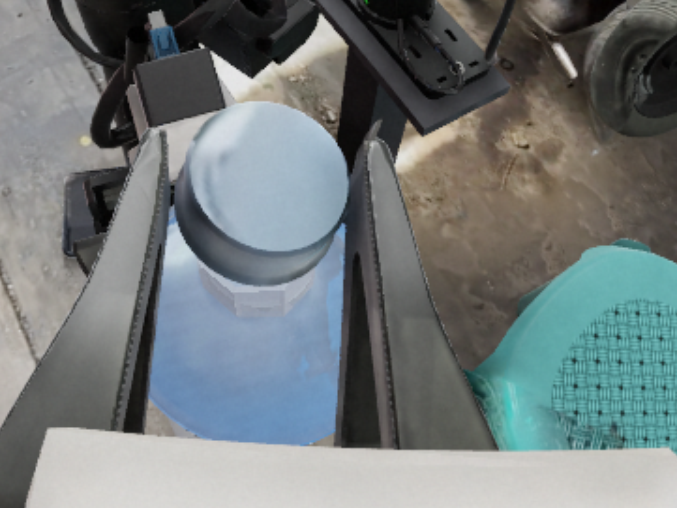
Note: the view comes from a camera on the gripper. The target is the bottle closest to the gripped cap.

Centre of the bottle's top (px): (256, 235)
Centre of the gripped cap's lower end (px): (256, 207)
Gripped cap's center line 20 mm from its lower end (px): (276, 173)
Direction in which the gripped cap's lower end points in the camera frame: [-0.14, 0.26, 0.96]
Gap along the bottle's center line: 13 mm
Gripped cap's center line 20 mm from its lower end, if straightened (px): (252, 156)
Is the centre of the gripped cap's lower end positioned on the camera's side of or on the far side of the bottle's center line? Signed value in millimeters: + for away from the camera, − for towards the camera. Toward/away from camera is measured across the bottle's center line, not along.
0
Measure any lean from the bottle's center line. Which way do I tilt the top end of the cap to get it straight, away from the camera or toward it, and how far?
Away from the camera, 10 degrees
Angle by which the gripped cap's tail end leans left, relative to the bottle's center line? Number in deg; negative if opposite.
-12
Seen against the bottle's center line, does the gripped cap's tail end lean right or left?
Right
